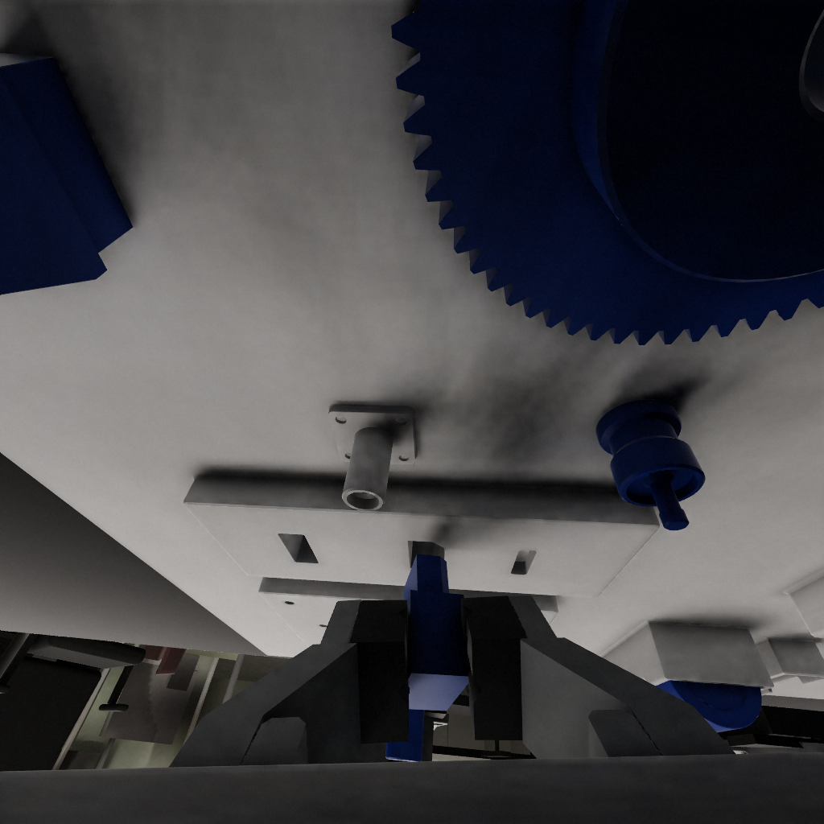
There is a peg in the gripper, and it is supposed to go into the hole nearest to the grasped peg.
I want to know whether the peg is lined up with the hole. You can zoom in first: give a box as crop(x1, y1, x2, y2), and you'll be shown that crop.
crop(300, 480, 570, 750)
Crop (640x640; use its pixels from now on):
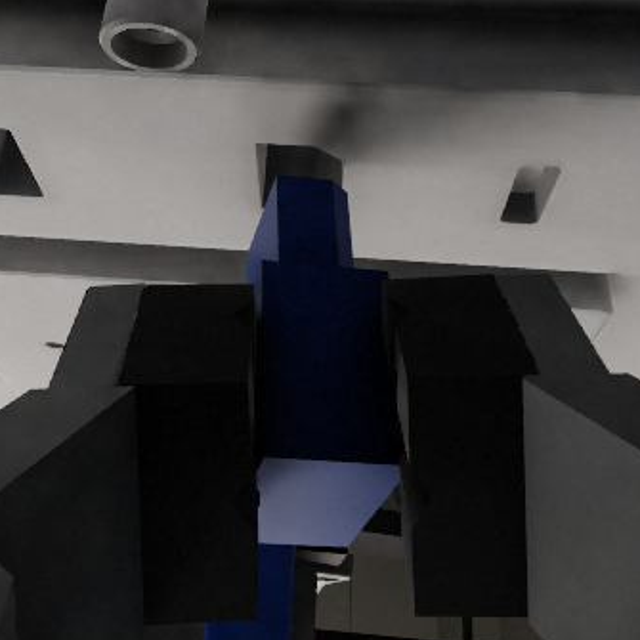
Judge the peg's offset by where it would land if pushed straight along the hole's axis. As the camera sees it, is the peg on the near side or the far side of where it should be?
the near side
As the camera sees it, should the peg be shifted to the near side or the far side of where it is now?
the far side
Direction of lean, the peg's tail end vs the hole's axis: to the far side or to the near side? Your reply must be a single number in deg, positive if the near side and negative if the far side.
8.9
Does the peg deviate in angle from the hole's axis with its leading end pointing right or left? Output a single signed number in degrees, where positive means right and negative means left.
-5.0
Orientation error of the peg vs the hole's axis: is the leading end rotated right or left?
left
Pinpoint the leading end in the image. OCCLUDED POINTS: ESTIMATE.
(297, 220)
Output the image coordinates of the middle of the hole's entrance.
(300, 181)
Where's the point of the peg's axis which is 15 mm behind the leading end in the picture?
(303, 366)
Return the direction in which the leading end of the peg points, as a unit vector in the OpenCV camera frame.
[-0.01, -0.62, 0.79]
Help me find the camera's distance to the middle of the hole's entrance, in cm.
12.0 cm
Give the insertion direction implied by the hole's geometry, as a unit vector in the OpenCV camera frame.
[0.07, -0.73, 0.68]
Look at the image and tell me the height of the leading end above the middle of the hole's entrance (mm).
7.5 mm
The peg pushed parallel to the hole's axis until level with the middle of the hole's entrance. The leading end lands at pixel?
(300, 153)
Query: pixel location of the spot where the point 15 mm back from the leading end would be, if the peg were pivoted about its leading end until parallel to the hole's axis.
(289, 374)
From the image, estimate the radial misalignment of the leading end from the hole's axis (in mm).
7.5 mm
